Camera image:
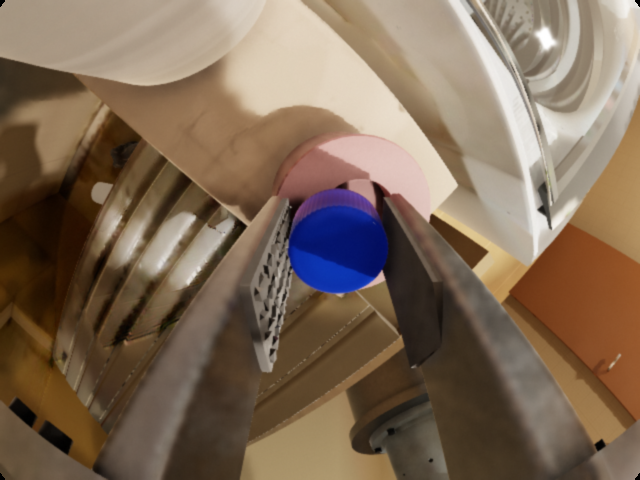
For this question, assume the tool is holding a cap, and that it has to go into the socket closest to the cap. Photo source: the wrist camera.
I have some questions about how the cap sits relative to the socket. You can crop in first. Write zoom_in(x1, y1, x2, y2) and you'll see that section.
zoom_in(180, 80, 410, 310)
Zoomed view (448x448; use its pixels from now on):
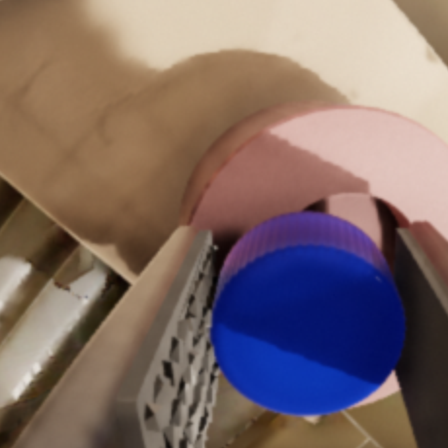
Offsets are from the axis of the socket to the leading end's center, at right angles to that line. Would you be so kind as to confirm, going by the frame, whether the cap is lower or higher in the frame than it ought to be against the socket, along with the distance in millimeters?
Lower, 1.0 mm
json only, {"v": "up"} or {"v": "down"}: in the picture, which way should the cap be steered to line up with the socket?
{"v": "up"}
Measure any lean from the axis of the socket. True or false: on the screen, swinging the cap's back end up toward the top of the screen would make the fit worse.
False
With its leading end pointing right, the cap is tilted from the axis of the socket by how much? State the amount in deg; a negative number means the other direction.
11.3
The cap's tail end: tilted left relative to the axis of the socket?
Yes
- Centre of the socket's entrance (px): [347, 273]
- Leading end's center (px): [305, 293]
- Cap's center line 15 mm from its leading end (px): [308, 336]
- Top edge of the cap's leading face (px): [307, 210]
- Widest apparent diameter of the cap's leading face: 172 px
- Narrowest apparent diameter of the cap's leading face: 154 px
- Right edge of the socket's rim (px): [421, 269]
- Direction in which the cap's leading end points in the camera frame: [0.03, -0.47, 0.88]
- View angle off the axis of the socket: 26.9 degrees
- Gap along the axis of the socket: 6.3 mm
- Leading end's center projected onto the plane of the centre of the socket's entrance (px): [297, 281]
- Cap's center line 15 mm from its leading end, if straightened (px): [327, 329]
